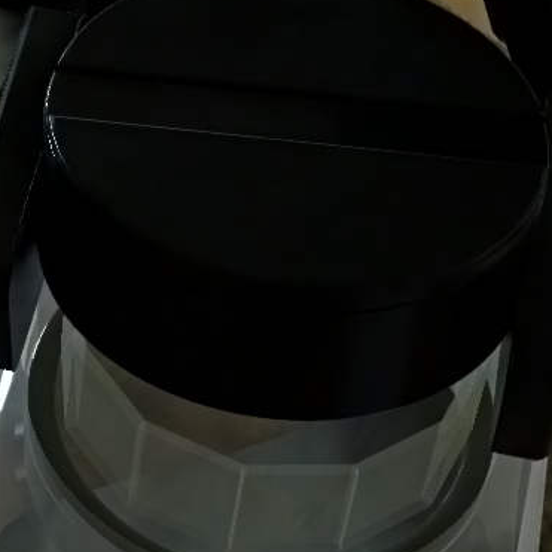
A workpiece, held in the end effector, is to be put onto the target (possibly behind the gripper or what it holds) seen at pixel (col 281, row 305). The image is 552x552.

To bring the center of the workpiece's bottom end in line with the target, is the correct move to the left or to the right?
right
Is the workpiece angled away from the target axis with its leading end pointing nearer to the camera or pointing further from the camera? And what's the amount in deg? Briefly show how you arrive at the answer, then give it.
If it were straight, the workpiece would be seen about 42° from end-on
It's seen about 48° from end-on
Its tail end leans 48 - 42 = 6° further from the camera, so its leading end points nearer to the camera
So: nearer, 6°
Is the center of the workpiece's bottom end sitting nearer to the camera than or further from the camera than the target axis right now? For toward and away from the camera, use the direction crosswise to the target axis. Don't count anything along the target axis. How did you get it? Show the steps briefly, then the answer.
Leading end at [282, 247], target at [281, 305]
Gap along the axis ≈ 5.4 mm
Pushed straight on, it lands at [276, 278]
Its miss has a component of 26.2 px further from the camera
Scale that way ≈ 6.66 px/mm
Offset = 26.2 / 6.66 = 3.9 mm
So: further
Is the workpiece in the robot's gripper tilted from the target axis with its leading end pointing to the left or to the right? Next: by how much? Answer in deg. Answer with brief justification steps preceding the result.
Leading end at [282, 247]
10 mm back along its center line: [291, 180]
If it were straight, that would be at [292, 187]
The difference has a component of 2.8 px to the left
At about 9.08 px/mm, that's 2.8 / 9.08 = 0.3 mm
Its tail end leans asin(0.3 / 10) = 2° that way, so its leading end points to the right
So: right, 2°
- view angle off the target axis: 41°
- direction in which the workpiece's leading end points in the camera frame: [-0.11, 0.74, 0.66]
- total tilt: 7°
